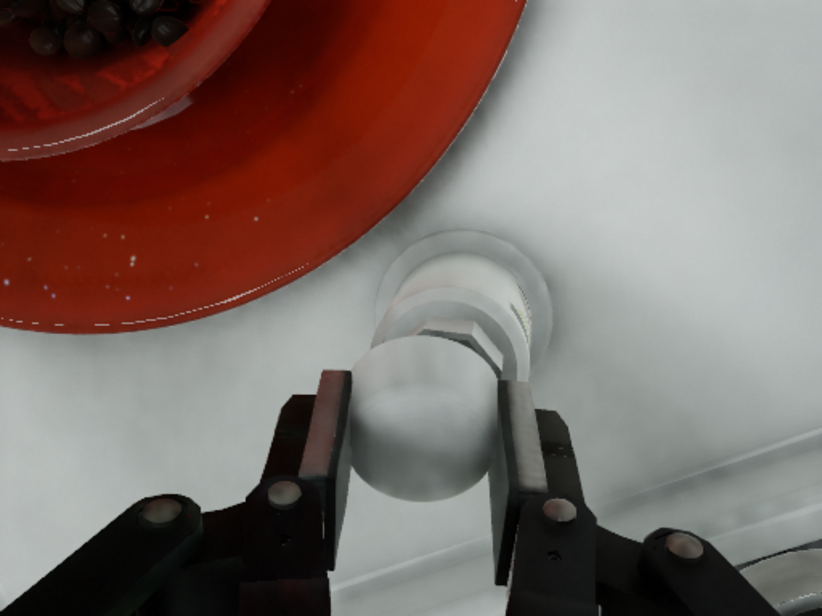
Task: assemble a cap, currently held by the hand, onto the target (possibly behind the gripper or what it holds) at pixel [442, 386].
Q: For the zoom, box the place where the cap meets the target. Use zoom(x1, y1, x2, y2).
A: zoom(270, 200, 570, 500)
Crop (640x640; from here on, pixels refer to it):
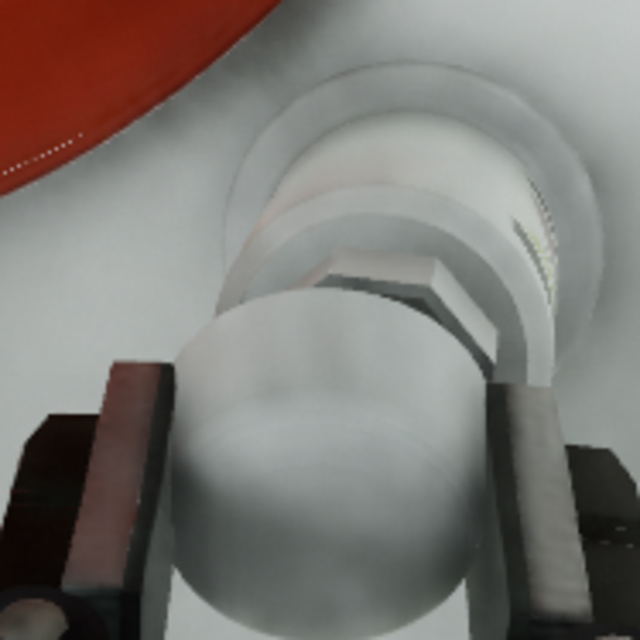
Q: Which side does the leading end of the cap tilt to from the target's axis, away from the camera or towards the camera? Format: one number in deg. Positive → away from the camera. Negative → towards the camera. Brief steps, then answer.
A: If it were straight, the cap would be seen about 19° from end-on
It's seen about 40° from end-on
Its back end leans 40 - 19 = 21° away from the camera, so its leading end points towards the camera
Answer: -21
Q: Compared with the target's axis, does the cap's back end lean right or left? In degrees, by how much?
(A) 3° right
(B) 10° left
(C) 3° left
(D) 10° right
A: D
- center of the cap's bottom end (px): (325, 423)
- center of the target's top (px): (367, 397)
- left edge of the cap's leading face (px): (161, 389)
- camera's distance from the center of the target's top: 19.6 cm
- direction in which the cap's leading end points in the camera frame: [0.04, -0.56, 0.83]
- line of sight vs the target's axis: 18°
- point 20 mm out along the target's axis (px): (347, 463)
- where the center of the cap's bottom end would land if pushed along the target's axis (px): (336, 393)
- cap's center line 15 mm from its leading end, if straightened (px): (307, 476)
